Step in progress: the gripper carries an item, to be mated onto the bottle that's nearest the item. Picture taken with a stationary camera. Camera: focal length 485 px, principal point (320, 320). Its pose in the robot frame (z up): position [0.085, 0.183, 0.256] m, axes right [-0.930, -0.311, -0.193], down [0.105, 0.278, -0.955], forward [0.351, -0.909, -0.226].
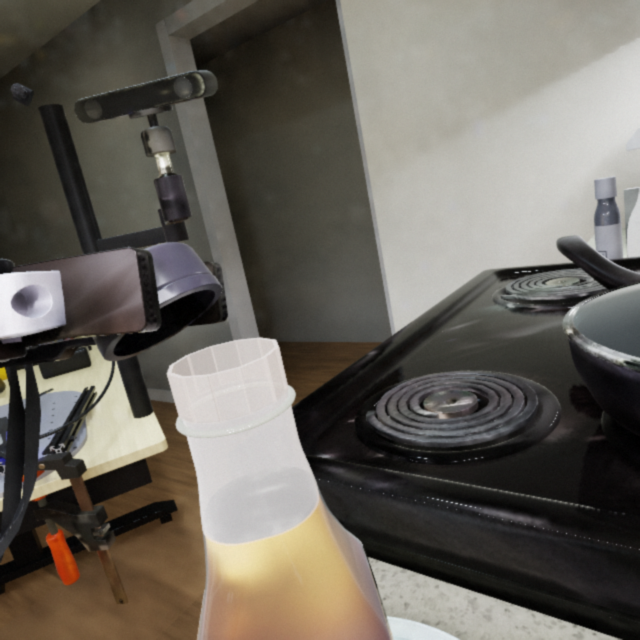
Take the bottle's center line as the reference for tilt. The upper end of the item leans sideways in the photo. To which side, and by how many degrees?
Left, 18°
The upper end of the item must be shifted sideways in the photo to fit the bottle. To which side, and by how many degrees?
Right, 18°
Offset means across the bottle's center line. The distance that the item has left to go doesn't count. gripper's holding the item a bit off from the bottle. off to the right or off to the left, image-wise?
to the left
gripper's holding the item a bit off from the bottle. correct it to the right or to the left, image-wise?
to the right
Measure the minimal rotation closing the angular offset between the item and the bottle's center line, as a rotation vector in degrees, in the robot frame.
[-7, -29, 0]
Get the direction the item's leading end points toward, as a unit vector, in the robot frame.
[-0.48, 0.12, -0.87]
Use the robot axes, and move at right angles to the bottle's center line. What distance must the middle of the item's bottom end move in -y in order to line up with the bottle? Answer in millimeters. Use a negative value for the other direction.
5
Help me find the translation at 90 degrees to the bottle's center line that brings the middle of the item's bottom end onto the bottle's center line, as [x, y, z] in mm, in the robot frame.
[-13.8, -5.0, 0.0]
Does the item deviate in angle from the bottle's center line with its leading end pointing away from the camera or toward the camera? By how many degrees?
toward, 24°
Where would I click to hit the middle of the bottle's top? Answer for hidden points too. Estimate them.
(223, 356)
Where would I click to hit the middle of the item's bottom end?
(166, 323)
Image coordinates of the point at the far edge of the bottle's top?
(218, 344)
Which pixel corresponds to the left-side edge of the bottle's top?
(166, 371)
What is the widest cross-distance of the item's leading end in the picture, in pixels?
138 px
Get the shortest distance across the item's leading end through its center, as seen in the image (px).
34 px
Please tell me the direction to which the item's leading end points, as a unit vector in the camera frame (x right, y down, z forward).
[0.58, 0.81, -0.08]
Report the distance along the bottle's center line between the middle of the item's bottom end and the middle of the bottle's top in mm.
14 mm
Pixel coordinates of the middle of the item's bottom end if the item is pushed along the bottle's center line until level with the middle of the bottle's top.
(178, 364)
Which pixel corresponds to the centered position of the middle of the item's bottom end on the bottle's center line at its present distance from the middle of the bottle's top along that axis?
(213, 314)
